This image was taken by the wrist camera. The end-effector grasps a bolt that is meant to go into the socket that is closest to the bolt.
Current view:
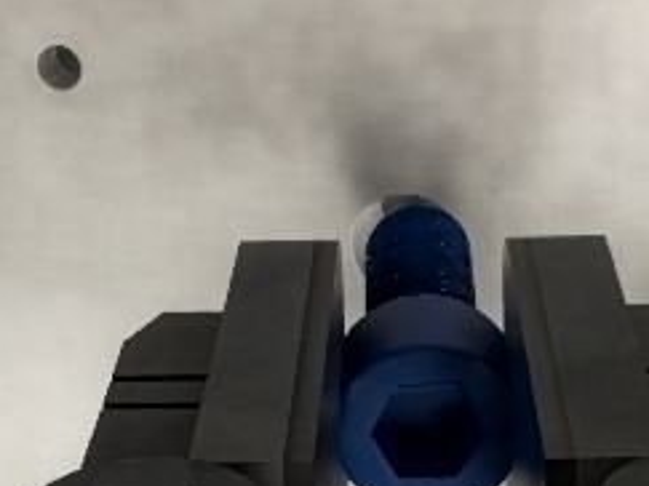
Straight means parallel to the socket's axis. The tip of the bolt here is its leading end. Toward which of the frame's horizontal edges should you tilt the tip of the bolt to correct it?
Toward the bottom edge

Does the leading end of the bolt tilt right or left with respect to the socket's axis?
Left

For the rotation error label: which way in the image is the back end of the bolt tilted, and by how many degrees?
Right, 15°

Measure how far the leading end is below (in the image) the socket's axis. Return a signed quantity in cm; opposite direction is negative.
-0.18

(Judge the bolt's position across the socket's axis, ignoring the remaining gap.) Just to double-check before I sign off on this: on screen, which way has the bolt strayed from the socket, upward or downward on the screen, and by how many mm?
Upward, 1.8 mm
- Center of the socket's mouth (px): (407, 248)
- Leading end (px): (417, 252)
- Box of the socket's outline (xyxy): [352, 196, 461, 300]
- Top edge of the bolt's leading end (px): (418, 203)
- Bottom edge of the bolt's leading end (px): (417, 301)
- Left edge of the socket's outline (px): (352, 243)
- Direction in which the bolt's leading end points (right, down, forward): [0.00, -0.29, 0.96]
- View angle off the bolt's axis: 24°

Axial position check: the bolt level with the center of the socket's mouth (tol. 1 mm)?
No
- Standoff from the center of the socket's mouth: 0.49 cm
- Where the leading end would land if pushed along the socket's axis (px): (432, 230)
